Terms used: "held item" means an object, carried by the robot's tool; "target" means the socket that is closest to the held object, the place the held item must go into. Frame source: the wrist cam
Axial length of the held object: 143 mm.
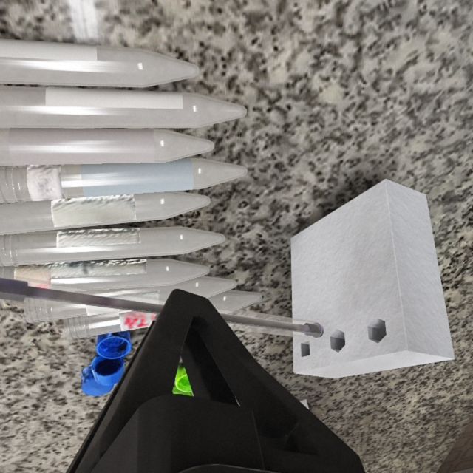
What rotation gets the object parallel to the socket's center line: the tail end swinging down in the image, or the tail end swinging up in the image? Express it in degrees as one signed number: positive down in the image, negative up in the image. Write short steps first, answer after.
Leading end at [319, 330]
50 mm back along its center line: [230, 318]
If it were straight, that would be at [220, 312]
The difference has a component of 4.3 px down in the image
At about 2.56 px/mm, that's 4.3 / 2.56 = 1.7 mm
Its tail end leans asin(1.7 / 50) = 2° that way, so its leading end points up in the image
So: -2

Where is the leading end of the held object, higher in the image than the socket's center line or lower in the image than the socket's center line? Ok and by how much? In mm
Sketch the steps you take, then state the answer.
Leading end at [319, 330], socket at [337, 340]
Gap along the axis ≈ 13.8 mm
Pushed straight in, it lands at [342, 335]
Its miss has a component of 6.4 px up in the image
Scale that way ≈ 2.17 px/mm
Offset = 6.4 / 2.17 = 2.9 mm
So: higher, 2.9 mm

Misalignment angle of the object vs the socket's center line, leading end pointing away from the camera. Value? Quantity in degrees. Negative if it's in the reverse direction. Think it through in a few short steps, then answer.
Leading end at [319, 330]
50 mm back along its center line: [230, 318]
If it were straight, that would be at [220, 312]
The difference has a component of 9.2 px closer to the camera
At about 1.09 px/mm, that's 9.2 / 1.09 = 8.4 mm
Its tail end leans asin(8.4 / 50) = 10° that way, so its leading end points farther from the camera
So: 10

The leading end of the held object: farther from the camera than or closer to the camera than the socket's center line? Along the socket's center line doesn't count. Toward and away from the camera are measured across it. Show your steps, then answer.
Leading end at [319, 330], socket at [337, 340]
Gap along the axis ≈ 13.8 mm
Pushed straight in, it lands at [342, 335]
Its miss has a component of 4.3 px closer to the camera
Scale that way ≈ 1.43 px/mm
Offset = 4.3 / 1.43 = 3.0 mm
So: closer
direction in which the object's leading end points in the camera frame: [0.79, 0.21, 0.57]
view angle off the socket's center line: 50 degrees
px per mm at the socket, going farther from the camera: 1.4
